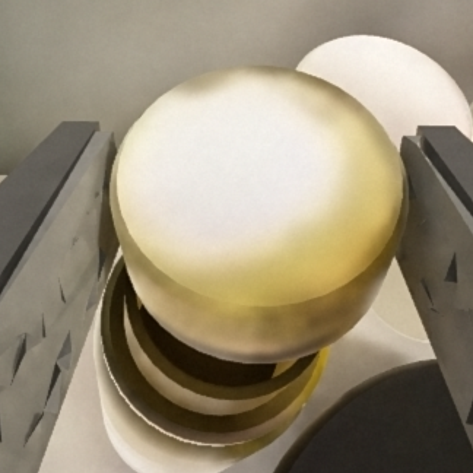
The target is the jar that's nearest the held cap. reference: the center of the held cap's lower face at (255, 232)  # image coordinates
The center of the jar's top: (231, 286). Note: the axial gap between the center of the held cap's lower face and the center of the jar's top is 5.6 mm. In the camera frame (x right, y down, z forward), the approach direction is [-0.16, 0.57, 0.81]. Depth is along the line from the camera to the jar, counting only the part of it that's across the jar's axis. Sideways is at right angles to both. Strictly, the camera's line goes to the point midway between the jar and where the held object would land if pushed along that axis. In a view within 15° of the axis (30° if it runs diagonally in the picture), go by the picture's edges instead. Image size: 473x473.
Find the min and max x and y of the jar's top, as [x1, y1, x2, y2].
[125, 193, 332, 399]
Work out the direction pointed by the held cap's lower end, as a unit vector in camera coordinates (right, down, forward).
[0.00, 0.62, 0.79]
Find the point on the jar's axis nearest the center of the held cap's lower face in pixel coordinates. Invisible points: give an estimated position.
(238, 270)
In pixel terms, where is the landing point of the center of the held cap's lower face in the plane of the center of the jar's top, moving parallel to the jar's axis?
(247, 249)
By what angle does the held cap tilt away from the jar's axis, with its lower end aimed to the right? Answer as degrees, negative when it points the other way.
+10
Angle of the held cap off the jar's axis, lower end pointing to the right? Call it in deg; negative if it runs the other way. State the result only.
+10
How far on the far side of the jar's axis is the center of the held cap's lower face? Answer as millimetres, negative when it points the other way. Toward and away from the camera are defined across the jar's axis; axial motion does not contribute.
+5.4
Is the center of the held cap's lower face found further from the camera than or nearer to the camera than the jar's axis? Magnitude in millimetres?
Further, 5.4 mm
